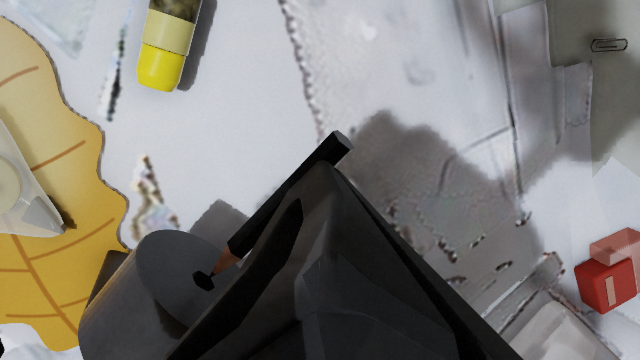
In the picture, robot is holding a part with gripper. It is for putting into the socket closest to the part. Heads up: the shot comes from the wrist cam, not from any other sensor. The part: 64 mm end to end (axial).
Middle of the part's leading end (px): x=208, y=279
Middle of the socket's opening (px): x=203, y=280
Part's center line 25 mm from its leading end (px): x=255, y=230
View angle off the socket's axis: 58°
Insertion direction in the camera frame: [-0.65, 0.72, 0.24]
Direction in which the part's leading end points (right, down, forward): [-0.65, 0.66, 0.38]
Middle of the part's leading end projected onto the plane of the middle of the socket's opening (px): x=203, y=284
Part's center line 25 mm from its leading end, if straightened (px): x=256, y=224

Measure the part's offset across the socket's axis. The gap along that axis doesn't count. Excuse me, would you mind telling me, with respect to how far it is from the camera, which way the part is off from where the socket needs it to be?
Too near the camera

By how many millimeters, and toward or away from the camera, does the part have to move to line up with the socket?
1.7 mm away from the camera.

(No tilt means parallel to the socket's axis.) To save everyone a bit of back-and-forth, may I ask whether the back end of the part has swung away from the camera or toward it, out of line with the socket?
Toward

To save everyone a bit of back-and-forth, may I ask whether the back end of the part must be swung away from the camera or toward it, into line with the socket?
Away
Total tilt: 9°
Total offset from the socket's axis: 1.9 mm
